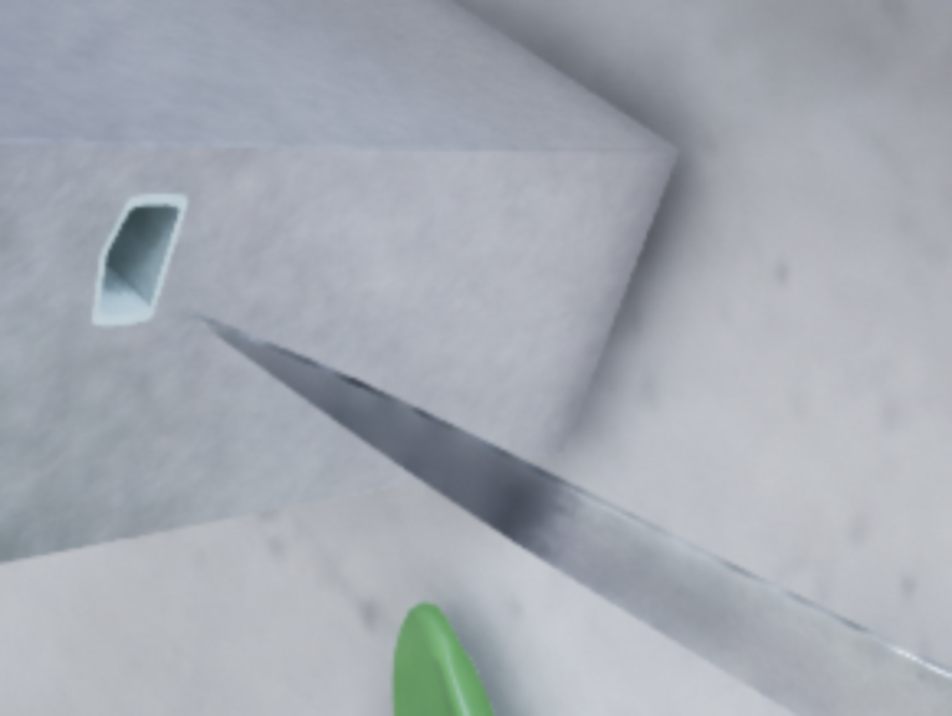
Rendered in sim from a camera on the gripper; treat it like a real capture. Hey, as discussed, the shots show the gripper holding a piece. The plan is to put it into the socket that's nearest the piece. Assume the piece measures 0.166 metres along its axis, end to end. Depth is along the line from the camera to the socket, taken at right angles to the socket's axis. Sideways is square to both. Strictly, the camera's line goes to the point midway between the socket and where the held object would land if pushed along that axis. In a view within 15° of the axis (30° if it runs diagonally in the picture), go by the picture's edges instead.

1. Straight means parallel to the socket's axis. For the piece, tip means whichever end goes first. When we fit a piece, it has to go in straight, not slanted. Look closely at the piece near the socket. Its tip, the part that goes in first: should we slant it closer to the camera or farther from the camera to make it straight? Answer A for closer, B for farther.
B

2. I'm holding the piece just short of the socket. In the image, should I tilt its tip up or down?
Up

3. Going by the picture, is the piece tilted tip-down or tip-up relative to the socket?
tip-down

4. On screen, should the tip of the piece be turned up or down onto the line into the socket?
up
